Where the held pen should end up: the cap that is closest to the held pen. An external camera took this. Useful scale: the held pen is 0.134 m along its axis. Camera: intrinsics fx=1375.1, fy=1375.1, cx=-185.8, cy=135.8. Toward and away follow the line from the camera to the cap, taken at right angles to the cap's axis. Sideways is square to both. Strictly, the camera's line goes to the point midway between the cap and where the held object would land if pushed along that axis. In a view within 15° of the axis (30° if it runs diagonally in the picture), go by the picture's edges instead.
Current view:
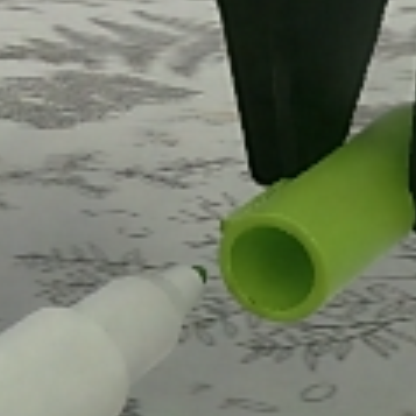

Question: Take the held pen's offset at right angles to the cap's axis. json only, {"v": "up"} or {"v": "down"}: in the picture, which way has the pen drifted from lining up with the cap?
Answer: {"v": "up"}

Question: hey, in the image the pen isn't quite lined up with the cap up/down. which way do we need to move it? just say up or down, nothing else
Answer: down

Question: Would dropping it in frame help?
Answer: Yes
